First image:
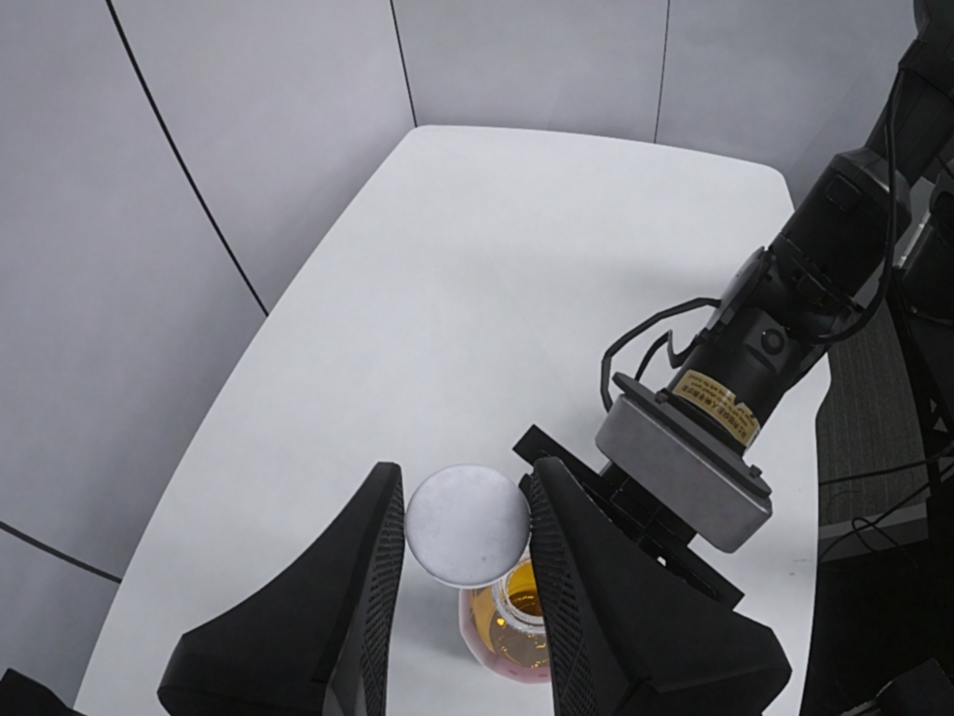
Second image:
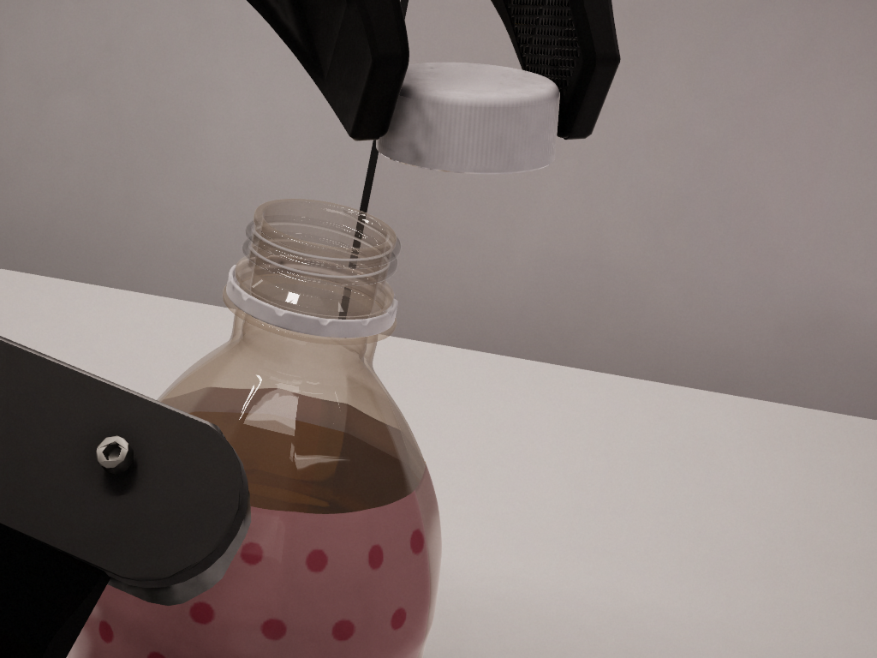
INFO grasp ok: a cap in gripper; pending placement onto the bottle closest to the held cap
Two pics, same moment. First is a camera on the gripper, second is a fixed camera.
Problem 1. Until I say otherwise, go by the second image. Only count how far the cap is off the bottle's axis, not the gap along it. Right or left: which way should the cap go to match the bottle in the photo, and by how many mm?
Left, 20.7 mm
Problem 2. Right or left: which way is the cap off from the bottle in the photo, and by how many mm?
Right, 20.7 mm
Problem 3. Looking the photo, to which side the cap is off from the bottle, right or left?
Right
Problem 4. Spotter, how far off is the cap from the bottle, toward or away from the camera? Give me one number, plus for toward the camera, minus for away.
+3.0 mm
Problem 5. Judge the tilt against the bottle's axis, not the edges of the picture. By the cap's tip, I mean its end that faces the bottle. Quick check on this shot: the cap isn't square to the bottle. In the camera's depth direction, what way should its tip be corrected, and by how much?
Away from the camera, 4°
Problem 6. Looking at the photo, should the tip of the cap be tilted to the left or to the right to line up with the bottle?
To the left.
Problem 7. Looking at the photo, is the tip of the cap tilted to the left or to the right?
To the right.
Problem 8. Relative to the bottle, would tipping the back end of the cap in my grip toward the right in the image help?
Yes
